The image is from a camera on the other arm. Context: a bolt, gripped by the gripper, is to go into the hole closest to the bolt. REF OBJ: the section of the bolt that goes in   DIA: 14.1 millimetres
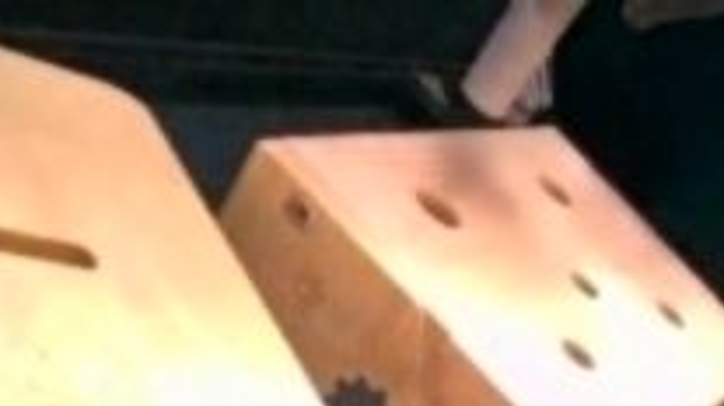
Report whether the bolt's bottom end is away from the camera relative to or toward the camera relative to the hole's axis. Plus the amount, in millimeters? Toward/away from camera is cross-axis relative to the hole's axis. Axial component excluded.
Hard to tell from this view: somewhere between 2 mm away and 14 mm away. I'd look again from closer, or from another side.
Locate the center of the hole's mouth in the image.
[437, 208]
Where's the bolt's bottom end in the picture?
[480, 102]
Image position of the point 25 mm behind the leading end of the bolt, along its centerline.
[535, 19]
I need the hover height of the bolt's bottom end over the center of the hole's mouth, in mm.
28 mm
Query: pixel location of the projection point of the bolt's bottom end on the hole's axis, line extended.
[495, 123]
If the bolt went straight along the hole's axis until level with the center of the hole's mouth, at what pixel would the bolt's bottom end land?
[424, 187]
